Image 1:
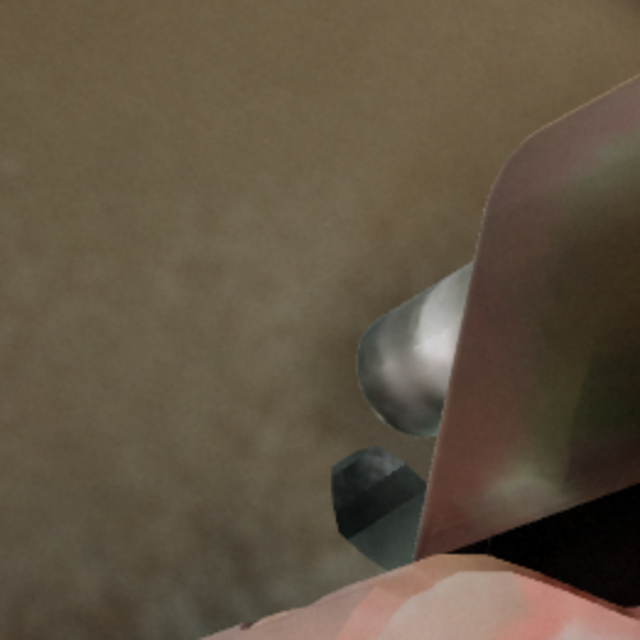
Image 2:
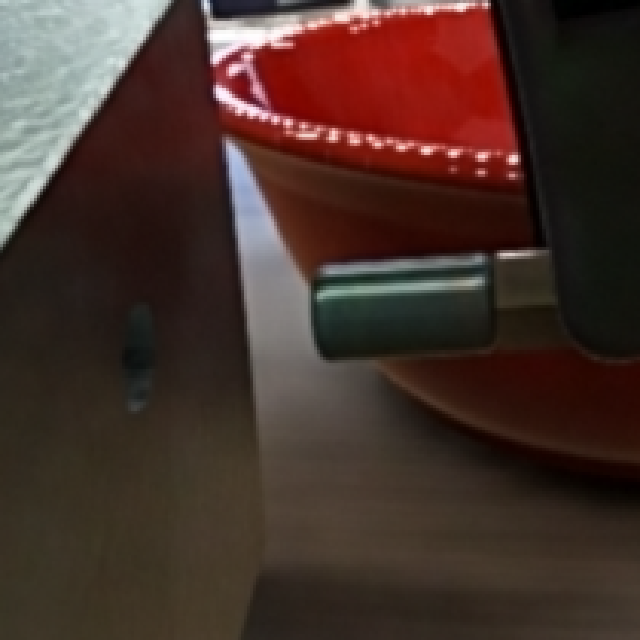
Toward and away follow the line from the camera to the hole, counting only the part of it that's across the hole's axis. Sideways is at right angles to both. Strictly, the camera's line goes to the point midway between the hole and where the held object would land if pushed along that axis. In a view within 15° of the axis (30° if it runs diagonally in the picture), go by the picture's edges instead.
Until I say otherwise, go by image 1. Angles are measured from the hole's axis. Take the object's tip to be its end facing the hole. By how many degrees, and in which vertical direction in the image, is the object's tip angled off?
4° up
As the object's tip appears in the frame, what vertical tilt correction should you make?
Tip tilted down
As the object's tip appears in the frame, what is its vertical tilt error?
Tip tilted up
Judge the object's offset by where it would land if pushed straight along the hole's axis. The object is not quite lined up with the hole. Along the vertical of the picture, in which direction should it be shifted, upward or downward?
Downward
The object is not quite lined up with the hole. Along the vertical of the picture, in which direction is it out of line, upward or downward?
Upward
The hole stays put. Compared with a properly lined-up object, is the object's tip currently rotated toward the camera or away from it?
The tip is rotated 4° away from the camera.
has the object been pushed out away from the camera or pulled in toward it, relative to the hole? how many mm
pulled in toward the camera, 5 mm
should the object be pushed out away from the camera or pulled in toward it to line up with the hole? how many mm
pushed out away from the camera, 5 mm
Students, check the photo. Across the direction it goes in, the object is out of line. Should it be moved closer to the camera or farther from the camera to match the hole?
Farther
